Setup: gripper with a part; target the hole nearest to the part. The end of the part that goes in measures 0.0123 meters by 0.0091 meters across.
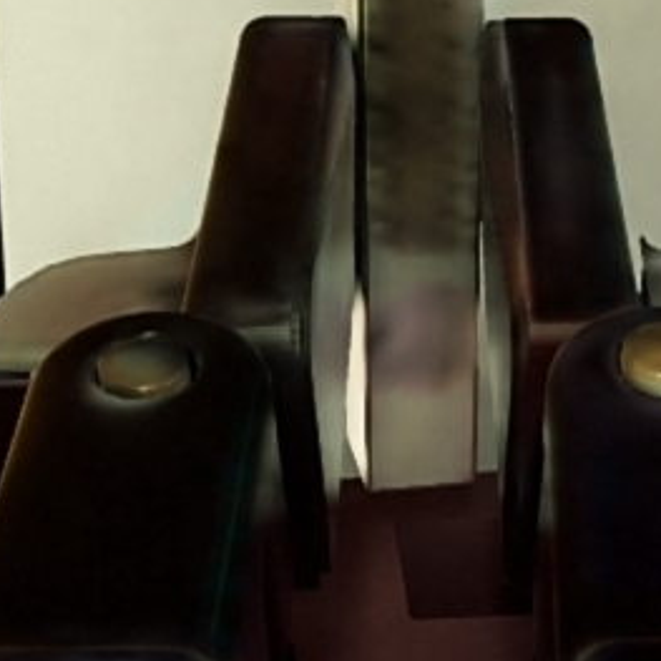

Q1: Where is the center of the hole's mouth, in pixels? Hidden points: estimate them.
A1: (476, 564)
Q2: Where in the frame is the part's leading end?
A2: (410, 462)
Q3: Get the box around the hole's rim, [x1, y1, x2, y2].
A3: [393, 514, 567, 621]
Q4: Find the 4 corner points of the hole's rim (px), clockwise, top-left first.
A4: (393, 521), (536, 514), (567, 612), (409, 621)
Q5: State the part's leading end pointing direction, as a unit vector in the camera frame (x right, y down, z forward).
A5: [0.00, 0.90, 0.44]
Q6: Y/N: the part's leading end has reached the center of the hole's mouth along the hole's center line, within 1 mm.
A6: No
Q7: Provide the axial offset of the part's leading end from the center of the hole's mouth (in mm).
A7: 5 mm
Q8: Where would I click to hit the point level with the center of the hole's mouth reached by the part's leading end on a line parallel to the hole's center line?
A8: (410, 513)
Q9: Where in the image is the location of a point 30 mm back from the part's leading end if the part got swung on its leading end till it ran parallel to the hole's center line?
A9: (406, 109)
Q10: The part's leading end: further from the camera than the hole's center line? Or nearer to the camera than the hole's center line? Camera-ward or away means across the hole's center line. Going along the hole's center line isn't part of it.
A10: Further
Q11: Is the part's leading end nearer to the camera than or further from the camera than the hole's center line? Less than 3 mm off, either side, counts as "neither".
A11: Further
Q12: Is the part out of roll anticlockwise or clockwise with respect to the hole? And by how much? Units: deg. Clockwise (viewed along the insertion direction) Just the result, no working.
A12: Anticlockwise, 5 degrees
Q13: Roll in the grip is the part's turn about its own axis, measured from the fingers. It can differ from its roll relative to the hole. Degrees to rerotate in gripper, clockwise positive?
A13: +11°
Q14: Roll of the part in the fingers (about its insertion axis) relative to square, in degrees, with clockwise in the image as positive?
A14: -11°
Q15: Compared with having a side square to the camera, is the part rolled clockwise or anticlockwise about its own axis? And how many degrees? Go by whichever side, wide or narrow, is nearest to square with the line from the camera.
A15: Anticlockwise, 10 degrees
